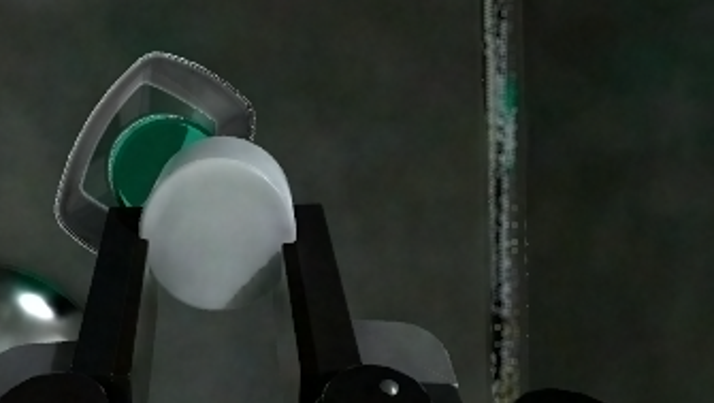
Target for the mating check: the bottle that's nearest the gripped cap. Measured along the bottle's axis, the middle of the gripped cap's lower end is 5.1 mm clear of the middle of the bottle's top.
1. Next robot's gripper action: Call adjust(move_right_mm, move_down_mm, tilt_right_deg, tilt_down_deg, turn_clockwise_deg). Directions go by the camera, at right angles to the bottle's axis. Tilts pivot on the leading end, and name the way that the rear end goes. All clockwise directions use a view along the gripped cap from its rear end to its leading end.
adjust(-8.1, -4.5, 11, -8, 0)

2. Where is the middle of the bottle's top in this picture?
(171,175)

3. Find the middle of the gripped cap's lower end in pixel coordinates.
(222,204)

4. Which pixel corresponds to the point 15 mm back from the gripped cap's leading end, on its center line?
(218,230)

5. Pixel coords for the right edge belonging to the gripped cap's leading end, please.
(291,205)

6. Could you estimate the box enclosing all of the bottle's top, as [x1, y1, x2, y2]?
[112, 118, 227, 233]

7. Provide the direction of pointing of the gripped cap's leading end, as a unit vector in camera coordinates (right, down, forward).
[-0.01, -0.11, 0.99]

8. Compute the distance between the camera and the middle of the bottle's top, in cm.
13.6 cm

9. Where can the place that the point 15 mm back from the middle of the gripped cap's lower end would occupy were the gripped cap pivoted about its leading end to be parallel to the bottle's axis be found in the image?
(238,216)

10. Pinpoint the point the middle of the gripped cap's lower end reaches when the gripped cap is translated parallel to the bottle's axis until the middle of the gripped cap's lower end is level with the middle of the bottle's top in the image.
(217,200)

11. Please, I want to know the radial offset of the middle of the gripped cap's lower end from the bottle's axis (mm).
9.3 mm
